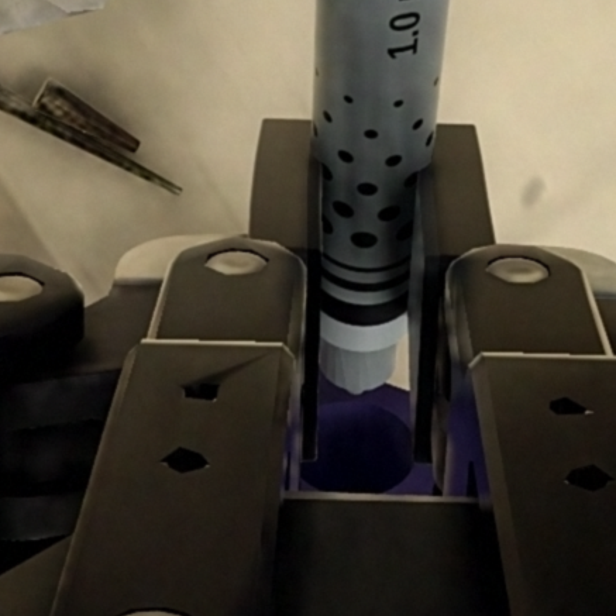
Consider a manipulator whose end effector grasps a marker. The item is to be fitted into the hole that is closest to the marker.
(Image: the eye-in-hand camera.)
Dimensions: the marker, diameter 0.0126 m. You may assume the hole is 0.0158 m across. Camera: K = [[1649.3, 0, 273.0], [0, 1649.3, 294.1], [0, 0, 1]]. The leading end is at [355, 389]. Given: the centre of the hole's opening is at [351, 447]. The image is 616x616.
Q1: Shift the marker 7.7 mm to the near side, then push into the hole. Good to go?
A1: No. Swing the marker's back end 11° to the far side, pivoting on its leading end. Then make that move, and guide it straight in.

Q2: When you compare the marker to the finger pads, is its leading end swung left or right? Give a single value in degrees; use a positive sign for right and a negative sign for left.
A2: 0
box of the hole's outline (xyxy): [286, 401, 416, 497]
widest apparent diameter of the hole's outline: 130 px
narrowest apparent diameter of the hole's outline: 95 px
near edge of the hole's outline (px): [348, 497]
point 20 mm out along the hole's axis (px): [359, 327]
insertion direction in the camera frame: [-0.01, 0.74, 0.67]
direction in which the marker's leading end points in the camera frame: [0.00, 0.61, 0.79]
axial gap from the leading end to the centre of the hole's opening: 2.3 mm
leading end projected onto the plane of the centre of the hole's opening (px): [354, 402]
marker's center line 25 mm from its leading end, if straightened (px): [365, 233]
